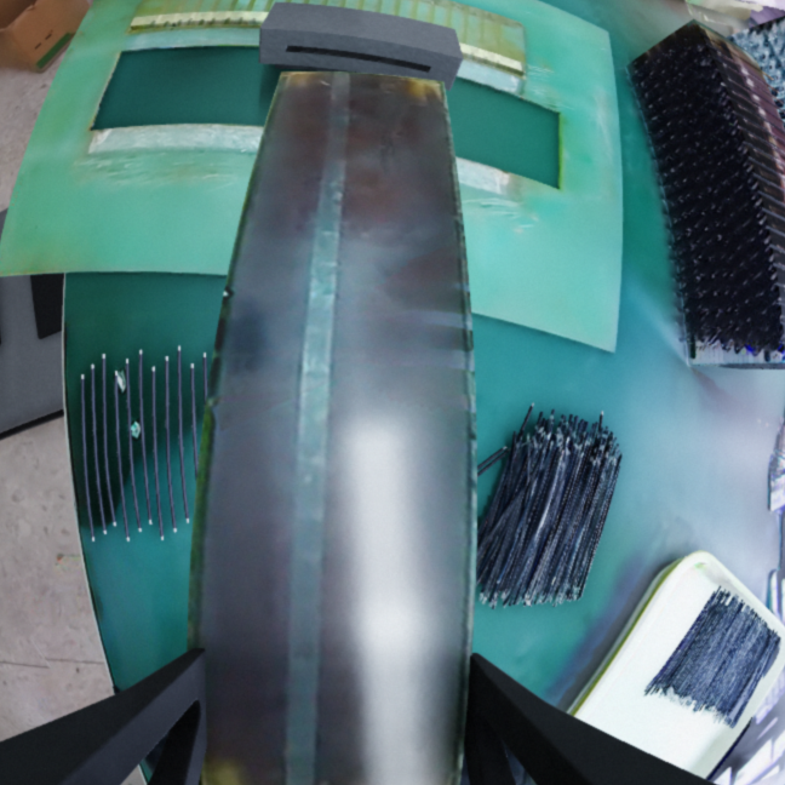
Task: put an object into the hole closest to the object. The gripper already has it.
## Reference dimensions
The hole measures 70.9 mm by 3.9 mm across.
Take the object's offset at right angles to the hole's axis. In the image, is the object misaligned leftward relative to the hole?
No
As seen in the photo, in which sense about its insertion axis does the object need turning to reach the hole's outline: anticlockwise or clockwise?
clockwise
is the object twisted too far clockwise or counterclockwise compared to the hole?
counterclockwise
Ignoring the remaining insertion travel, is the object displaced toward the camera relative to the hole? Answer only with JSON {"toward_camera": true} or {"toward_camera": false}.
{"toward_camera": true}
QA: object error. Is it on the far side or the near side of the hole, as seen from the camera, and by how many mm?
Near side, 4.9 mm
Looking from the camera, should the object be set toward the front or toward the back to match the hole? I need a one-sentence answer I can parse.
It should be set toward the back.
